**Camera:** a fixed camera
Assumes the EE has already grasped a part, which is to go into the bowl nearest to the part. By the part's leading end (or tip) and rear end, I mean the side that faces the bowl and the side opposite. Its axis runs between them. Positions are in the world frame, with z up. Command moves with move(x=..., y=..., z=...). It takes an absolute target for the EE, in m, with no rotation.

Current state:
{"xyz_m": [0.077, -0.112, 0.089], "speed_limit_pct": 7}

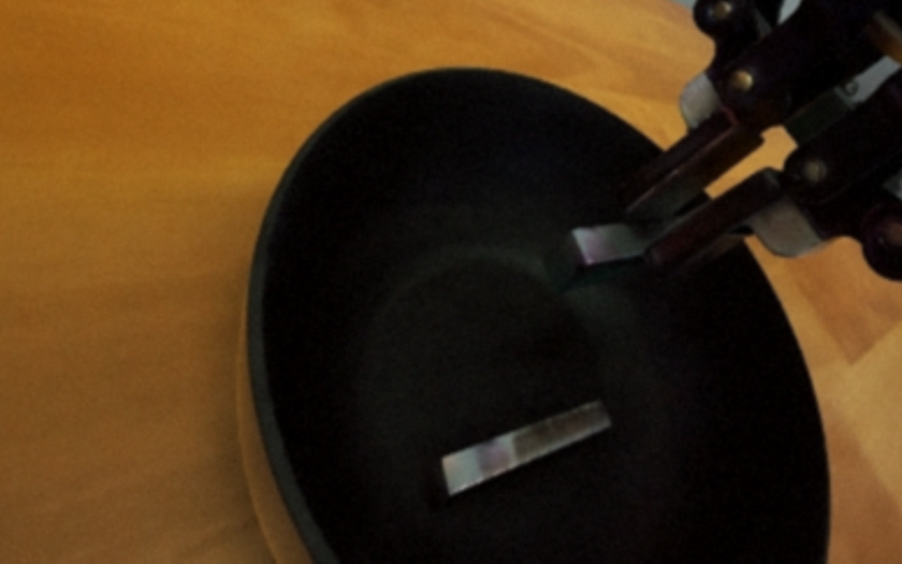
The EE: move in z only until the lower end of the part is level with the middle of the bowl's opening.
move(x=0.077, y=-0.112, z=0.078)
